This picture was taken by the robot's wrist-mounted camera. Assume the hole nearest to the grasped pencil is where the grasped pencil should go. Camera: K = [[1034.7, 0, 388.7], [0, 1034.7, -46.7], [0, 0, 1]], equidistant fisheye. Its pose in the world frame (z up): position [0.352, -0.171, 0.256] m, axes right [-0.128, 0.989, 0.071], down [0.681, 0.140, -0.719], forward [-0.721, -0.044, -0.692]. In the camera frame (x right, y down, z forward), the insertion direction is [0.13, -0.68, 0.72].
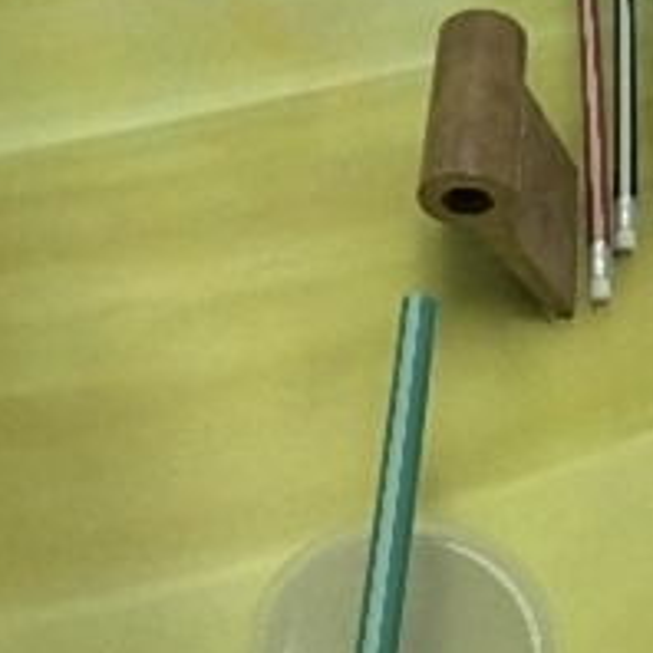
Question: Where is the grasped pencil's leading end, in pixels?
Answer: (419, 302)
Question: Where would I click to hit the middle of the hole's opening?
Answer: (467, 201)
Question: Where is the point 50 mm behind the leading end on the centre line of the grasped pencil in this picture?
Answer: (392, 529)
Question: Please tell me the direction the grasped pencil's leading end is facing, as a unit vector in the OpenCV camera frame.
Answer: [0.11, -0.64, 0.76]
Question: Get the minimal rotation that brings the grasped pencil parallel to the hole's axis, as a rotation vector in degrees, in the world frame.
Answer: [0, 3, -1]
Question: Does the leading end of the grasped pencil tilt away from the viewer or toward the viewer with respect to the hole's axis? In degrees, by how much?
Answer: Away, 3°
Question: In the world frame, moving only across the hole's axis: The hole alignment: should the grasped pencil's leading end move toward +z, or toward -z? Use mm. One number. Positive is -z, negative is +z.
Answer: 8
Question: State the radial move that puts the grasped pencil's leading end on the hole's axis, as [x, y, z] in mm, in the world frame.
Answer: [0.0, 8.2, -8.1]
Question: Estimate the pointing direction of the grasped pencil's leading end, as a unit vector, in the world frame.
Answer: [-1.00, -0.01, -0.05]
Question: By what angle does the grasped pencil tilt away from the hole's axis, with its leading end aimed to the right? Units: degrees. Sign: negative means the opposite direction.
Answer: -1
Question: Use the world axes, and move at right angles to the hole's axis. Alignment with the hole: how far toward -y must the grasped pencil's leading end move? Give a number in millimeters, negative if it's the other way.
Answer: -8
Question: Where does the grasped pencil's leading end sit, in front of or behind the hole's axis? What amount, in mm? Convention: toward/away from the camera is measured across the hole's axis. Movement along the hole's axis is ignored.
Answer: In front, 9 mm
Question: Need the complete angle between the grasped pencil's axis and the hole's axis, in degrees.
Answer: 3°
